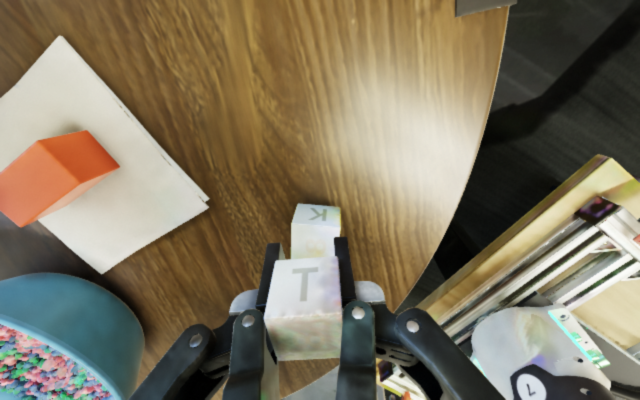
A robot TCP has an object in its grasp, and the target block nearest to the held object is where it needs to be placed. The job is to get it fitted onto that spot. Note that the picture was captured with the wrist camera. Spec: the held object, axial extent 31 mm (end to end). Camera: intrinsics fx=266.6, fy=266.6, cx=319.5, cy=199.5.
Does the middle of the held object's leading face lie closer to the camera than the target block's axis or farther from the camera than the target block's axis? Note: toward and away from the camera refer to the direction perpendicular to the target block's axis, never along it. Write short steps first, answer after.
Leading end at (309, 279), target block at (314, 246)
Gap along the axis ≈ 33.5 mm
Pushed straight on, it lands at (315, 240)
Its miss has a component of 5.3 px closer to the camera
Scale that way ≈ 1.37 px/mm
Offset = 5.3 / 1.37 = 3.9 mm
Answer: closer
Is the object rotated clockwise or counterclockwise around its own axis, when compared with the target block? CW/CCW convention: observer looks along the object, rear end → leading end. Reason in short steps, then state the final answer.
Across its leading end, its midline runs from (280, 281) to (339, 277)
Matched to the target block, that would run from (279, 278) to (339, 280)
So it's rolled about 9° counterclockwise
Answer: counterclockwise
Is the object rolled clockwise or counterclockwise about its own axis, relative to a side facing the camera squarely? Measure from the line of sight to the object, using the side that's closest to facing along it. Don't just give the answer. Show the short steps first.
Across its leading end, its midline runs from (280, 281) to (339, 277)
Square to the camera, that would run from (279, 278) to (339, 280)
So it's rolled about 9° counterclockwise
Answer: counterclockwise
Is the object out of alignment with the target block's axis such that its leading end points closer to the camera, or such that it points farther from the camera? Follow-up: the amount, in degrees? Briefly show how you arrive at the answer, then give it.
Leading end at (309, 279)
30 mm back along its center line: (306, 338)
If it were straight, that would be at (302, 332)
The difference has a component of 5.3 px farther from the camera
At about 1.74 px/mm, that's 5.3 / 1.74 = 3.0 mm
Its rear end leans asin(3.0 / 30) = 6° that way, so its leading end points closer to the camera
Answer: 6 deg closer
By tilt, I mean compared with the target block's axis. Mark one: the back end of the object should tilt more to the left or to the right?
left
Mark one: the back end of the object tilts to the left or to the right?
right
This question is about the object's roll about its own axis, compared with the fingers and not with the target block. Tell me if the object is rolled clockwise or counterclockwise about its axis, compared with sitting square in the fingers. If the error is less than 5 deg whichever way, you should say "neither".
neither
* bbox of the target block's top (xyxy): [290, 223, 340, 267]
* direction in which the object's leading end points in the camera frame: [0.01, -0.52, 0.85]
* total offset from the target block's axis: 3.9 mm
